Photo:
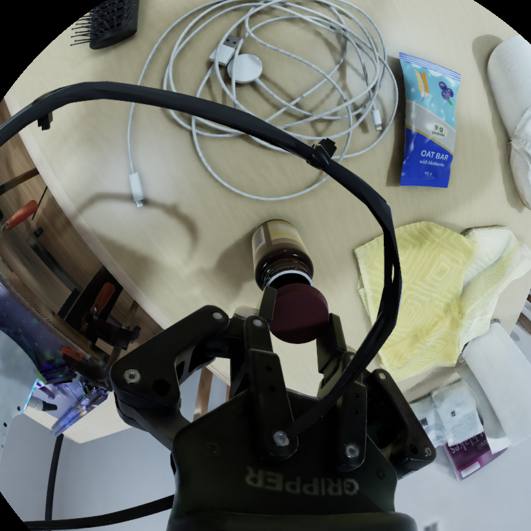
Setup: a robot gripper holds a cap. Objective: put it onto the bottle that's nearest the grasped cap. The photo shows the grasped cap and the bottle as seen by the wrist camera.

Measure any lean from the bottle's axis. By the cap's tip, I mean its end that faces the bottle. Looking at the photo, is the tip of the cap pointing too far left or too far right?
It's pointing too far right.
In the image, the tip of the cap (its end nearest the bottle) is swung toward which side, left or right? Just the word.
right
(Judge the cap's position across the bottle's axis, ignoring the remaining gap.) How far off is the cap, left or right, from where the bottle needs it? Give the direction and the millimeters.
1.7 mm right
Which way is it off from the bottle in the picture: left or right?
Right
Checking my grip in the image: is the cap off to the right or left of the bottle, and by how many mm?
Right, 1.7 mm
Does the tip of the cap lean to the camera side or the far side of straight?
It leans to the far side, by 12°.
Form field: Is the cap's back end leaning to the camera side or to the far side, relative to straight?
The back end leans 12° to the camera side.
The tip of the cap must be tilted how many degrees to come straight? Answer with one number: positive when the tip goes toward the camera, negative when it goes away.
+12°
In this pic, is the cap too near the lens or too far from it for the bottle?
Too far
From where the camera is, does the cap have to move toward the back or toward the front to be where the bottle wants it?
front
